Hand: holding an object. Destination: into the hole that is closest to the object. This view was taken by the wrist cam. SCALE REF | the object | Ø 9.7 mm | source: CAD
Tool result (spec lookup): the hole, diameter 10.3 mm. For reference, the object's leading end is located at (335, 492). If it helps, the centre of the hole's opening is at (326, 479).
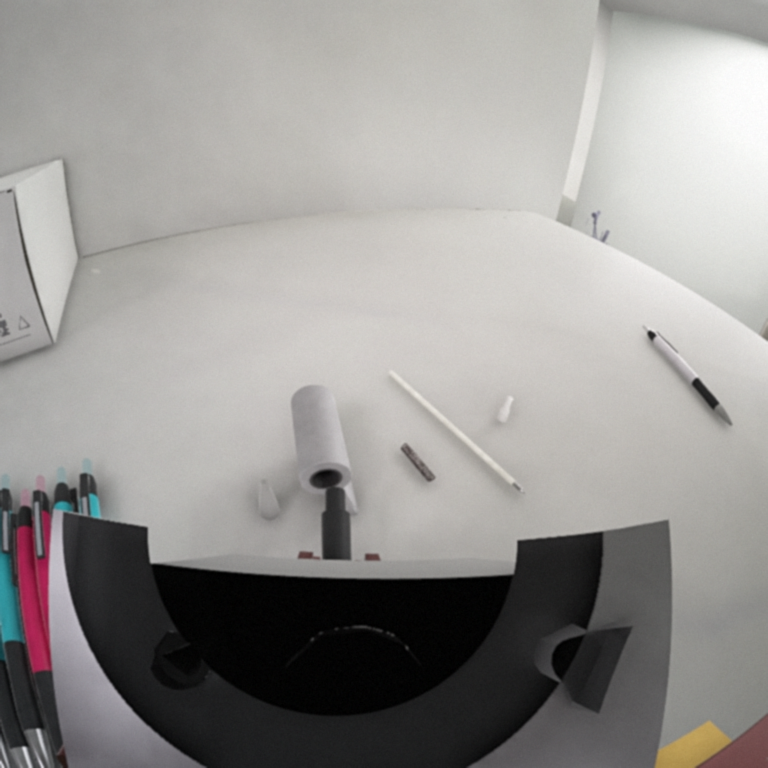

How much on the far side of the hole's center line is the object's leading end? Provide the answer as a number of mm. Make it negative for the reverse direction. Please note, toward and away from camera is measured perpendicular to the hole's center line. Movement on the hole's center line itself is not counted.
-5.5

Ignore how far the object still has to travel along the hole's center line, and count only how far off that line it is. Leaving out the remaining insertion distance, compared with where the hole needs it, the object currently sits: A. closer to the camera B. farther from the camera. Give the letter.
A

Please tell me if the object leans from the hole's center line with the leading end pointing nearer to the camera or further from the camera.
Nearer

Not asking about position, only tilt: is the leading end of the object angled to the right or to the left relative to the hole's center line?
Right

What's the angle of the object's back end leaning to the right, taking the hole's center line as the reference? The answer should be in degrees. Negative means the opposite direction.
-9
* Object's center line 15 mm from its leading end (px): (336, 532)
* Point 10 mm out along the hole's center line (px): (330, 501)
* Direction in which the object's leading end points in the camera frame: [-0.08, -0.69, 0.72]
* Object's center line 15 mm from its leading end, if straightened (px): (343, 530)
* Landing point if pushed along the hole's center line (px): (330, 468)
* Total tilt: 10°
